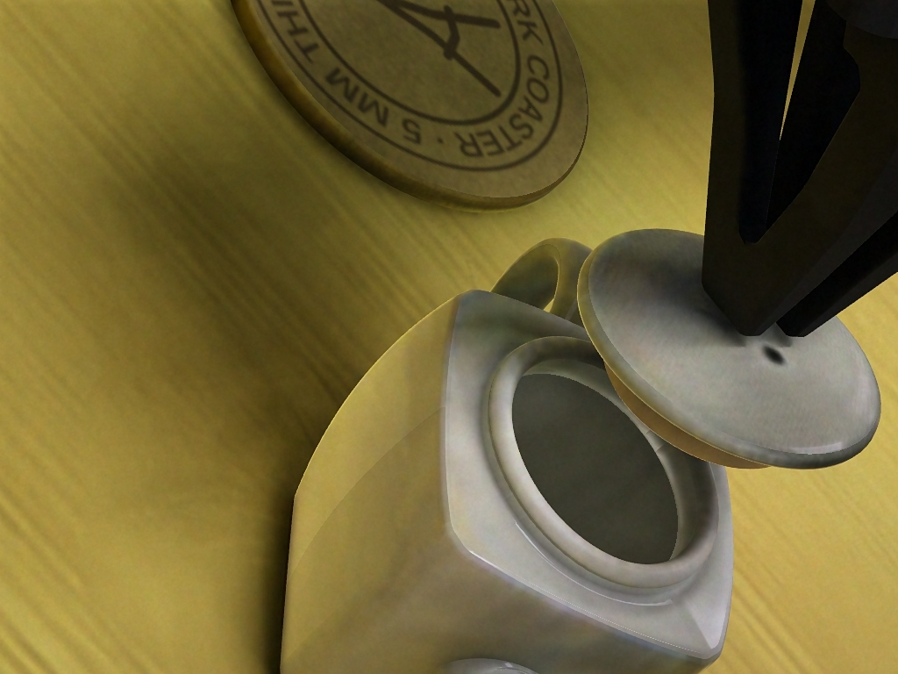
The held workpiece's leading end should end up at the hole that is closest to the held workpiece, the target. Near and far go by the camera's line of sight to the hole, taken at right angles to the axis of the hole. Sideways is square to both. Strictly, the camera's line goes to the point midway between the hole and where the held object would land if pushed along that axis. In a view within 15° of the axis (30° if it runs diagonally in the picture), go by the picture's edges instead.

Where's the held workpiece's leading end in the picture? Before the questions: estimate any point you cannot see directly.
(700, 392)

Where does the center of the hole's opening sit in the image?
(611, 454)

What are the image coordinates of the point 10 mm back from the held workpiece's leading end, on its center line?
(727, 349)

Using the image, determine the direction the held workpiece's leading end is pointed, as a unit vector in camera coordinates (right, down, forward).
[-0.40, 0.72, 0.56]

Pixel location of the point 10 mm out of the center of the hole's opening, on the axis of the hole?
(649, 425)

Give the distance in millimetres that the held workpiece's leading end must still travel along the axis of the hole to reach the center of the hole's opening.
14.8 mm

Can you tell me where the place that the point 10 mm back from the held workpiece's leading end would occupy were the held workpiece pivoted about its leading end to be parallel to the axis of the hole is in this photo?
(739, 362)

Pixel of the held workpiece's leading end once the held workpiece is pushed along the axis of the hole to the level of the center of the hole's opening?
(644, 436)

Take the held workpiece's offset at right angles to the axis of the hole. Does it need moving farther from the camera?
No.

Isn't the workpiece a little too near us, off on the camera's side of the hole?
No

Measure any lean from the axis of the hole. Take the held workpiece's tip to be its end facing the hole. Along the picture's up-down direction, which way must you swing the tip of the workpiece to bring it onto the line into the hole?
Upward

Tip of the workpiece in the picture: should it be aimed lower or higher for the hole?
higher
